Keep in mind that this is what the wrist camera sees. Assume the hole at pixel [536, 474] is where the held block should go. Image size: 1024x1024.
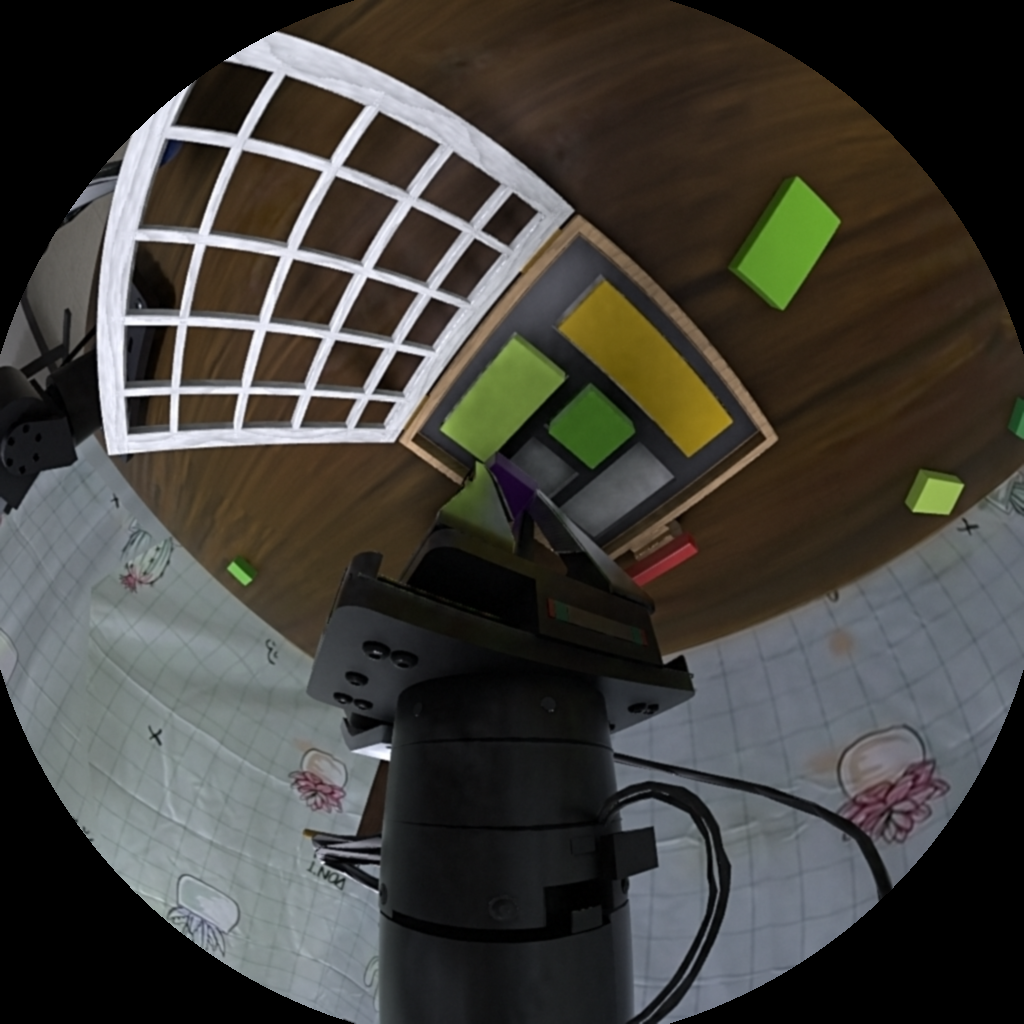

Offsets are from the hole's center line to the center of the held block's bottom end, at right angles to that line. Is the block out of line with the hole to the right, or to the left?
left
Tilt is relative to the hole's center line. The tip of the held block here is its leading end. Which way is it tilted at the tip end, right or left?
left
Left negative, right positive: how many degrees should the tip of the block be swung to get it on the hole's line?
11°
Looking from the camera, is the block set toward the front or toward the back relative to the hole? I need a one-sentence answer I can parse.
It is set toward the back.
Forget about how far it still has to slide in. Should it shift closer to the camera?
Yes
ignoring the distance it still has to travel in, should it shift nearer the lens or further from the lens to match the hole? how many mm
nearer the lens, 3.7 mm
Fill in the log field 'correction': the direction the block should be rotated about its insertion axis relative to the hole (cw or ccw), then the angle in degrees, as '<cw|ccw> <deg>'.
ccw 5
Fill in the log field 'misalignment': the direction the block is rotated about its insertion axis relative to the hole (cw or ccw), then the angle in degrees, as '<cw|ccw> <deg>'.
cw 5
